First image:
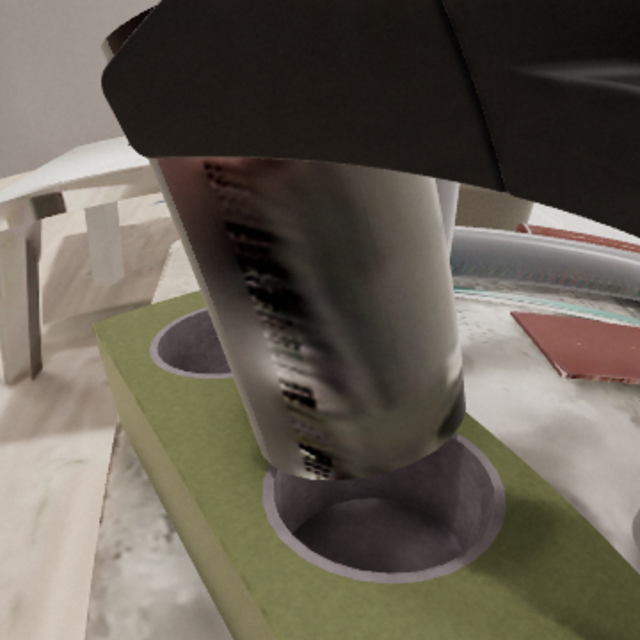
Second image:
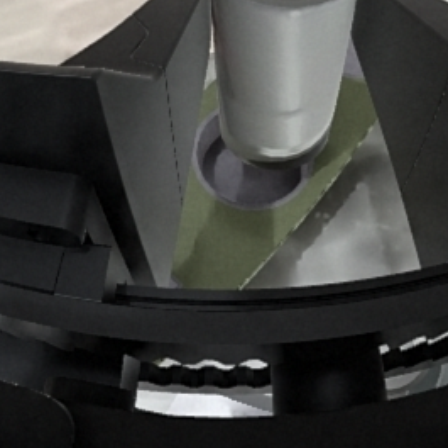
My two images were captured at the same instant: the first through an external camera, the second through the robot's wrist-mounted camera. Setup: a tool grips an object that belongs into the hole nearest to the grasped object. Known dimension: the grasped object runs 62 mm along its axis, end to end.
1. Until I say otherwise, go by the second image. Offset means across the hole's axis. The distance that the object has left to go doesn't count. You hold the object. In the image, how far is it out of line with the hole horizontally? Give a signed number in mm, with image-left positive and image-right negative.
-6 mm
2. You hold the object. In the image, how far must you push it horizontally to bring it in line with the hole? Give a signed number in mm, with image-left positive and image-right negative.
+6 mm
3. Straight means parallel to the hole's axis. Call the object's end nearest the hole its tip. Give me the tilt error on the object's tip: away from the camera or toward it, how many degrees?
Toward the camera, 13°
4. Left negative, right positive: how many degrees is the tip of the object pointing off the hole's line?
2°
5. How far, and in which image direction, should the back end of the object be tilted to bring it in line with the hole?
2° to the right
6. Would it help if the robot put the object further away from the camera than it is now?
No
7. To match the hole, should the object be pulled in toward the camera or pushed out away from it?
Pulled in
